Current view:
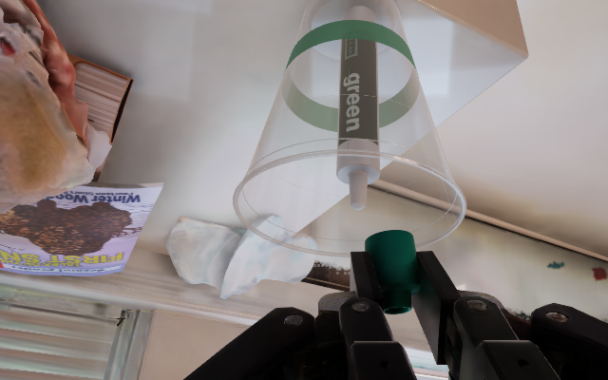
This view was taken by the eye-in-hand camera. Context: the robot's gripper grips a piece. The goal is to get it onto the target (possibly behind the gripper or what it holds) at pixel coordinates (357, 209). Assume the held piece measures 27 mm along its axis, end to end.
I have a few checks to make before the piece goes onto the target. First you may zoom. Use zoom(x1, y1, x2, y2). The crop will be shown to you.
zoom(300, 150, 450, 300)
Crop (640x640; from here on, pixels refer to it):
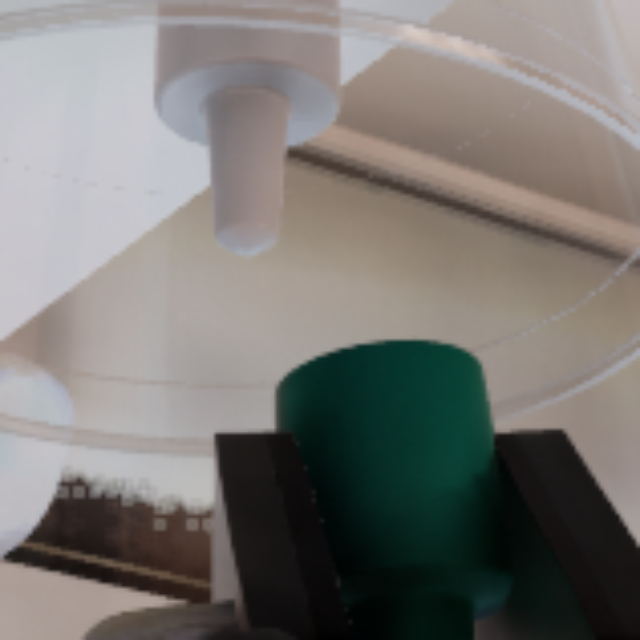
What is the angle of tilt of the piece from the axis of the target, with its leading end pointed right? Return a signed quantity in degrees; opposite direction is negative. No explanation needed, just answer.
-4
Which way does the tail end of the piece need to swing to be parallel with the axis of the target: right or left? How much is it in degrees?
4° left
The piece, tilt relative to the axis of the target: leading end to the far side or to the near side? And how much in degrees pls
2° to the far side
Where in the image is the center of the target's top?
(246, 251)
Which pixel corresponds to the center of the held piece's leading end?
(376, 378)
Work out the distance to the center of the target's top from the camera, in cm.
18.0 cm
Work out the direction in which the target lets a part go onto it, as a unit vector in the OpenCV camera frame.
[0.07, -0.87, 0.48]
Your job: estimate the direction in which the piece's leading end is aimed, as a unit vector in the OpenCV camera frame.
[0.00, -0.86, 0.52]
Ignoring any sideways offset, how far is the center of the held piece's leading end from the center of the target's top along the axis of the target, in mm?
13 mm
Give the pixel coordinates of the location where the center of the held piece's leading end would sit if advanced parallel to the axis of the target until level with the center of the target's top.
(373, 249)
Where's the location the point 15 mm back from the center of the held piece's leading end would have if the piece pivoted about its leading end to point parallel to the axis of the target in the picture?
(381, 542)
